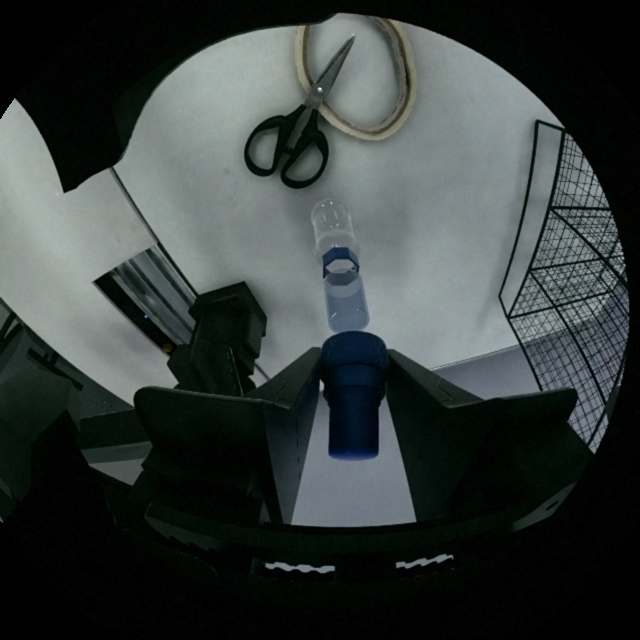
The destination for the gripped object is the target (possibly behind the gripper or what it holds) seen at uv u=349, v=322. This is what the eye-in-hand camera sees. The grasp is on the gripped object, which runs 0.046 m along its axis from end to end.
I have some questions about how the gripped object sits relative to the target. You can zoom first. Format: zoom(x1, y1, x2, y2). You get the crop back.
zoom(210, 230, 490, 510)
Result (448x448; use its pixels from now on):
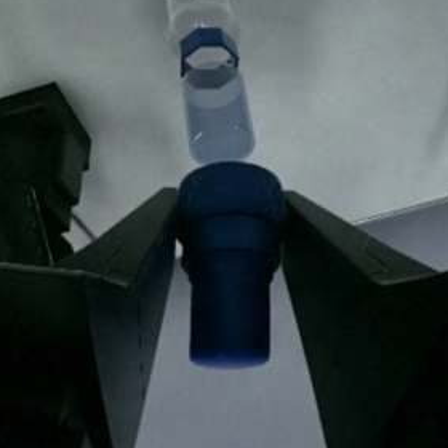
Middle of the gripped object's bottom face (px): [230, 192]
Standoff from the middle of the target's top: 19.3 mm

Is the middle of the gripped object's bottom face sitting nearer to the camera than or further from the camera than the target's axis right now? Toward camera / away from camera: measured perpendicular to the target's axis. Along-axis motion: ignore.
Nearer

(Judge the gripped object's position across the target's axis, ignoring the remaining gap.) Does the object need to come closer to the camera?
No.

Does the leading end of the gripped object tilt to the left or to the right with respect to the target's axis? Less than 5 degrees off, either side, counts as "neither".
Right
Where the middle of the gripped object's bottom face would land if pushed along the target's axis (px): [222, 138]
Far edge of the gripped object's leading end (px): [234, 218]
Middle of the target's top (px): [222, 148]
